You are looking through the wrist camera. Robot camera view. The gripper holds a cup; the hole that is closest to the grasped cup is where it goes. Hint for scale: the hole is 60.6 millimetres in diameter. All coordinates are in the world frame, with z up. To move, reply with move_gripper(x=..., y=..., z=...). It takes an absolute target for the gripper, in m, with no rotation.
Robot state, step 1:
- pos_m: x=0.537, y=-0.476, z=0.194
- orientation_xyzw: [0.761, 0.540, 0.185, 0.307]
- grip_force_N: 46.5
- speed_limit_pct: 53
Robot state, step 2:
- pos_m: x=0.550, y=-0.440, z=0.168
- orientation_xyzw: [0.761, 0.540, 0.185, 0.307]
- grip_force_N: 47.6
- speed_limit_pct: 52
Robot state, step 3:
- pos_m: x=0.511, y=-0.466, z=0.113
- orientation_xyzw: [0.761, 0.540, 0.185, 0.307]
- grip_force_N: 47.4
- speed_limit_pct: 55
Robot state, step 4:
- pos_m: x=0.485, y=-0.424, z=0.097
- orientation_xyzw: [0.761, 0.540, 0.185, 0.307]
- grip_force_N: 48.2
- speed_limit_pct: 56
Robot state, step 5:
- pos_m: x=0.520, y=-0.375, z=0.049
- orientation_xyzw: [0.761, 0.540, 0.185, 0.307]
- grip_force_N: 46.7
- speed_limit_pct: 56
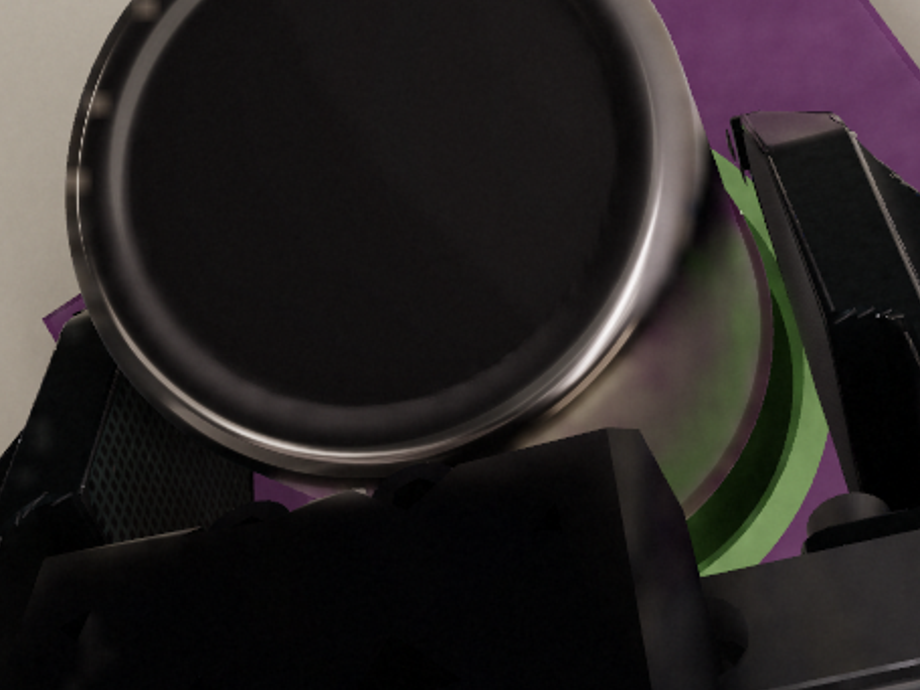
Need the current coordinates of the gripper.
x=0.520, y=-0.375, z=0.049
